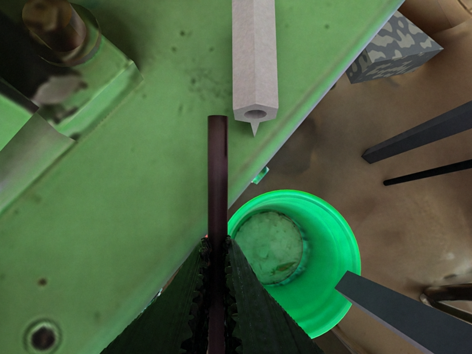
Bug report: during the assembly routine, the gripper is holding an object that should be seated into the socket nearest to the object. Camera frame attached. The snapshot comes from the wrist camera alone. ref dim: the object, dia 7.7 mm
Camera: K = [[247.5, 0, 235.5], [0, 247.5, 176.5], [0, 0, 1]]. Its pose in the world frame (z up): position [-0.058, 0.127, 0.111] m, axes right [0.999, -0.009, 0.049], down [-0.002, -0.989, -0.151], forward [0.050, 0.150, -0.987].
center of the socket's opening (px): (255, 114)
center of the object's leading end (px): (217, 116)
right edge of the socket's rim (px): (266, 114)
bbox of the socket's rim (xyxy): [243, 109, 266, 118]
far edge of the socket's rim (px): (254, 118)
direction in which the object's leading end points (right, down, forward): [0.01, -1.00, -0.06]
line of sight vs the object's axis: 80 degrees
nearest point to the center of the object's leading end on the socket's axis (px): (255, 119)
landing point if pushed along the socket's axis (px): (217, 111)
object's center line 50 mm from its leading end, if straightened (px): (217, 259)
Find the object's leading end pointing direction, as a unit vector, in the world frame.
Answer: [0.00, 0.98, 0.21]
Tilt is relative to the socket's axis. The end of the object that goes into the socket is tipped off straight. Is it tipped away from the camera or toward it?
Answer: toward
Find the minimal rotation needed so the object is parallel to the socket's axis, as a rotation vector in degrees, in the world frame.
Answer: [-12, 0, 0]
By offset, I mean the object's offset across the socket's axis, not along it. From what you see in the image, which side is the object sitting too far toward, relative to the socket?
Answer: The left
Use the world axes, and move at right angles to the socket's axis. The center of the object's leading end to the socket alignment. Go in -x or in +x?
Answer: +x
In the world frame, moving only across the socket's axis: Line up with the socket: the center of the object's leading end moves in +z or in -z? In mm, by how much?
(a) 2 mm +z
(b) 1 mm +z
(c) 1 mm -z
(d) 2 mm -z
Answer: d
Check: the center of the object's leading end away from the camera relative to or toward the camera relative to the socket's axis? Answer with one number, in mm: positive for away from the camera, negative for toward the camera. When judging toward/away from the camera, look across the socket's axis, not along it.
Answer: -3
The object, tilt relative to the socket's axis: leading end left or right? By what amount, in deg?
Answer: right, 1 degree
